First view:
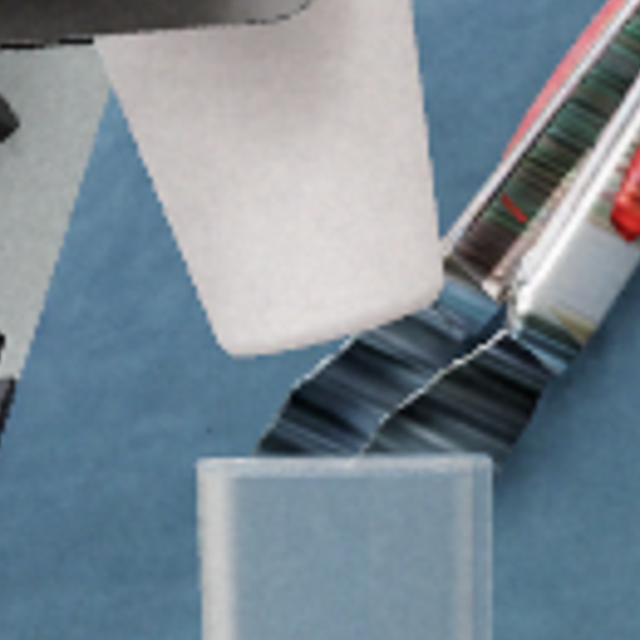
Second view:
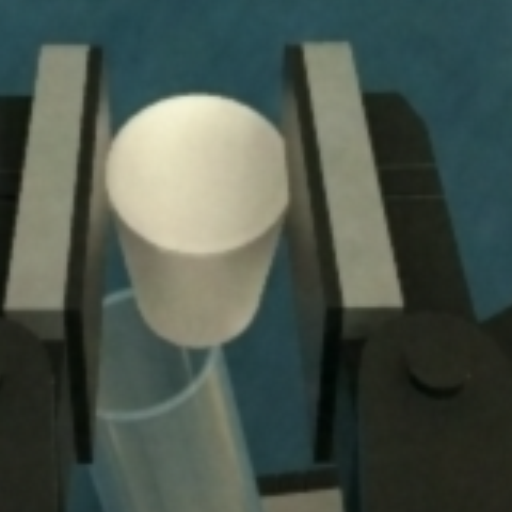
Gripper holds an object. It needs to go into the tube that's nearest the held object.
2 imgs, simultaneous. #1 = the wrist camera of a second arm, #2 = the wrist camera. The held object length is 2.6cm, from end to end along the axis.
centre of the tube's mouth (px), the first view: x=344, y=456
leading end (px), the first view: x=334, y=324
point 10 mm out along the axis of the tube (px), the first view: x=342, y=309
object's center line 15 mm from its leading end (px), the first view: x=271, y=81
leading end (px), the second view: x=197, y=292
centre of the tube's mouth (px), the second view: x=136, y=346
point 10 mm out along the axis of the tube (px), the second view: x=119, y=290
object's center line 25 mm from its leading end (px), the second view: x=199, y=174
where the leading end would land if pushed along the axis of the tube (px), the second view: x=209, y=340
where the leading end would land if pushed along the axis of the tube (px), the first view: x=336, y=457
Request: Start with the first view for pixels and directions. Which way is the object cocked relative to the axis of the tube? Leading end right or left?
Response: right
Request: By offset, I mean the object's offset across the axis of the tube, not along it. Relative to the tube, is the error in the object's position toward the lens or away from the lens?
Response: Toward the lens
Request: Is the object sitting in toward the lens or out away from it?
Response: in
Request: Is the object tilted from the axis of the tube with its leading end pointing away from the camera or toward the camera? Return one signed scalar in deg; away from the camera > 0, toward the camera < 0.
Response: 11
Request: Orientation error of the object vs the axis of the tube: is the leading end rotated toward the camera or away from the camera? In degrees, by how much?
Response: away, 11°
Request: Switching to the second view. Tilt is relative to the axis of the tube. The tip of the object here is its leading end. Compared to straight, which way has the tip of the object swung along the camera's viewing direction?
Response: Away from the camera
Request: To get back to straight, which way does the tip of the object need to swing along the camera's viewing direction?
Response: Toward the camera
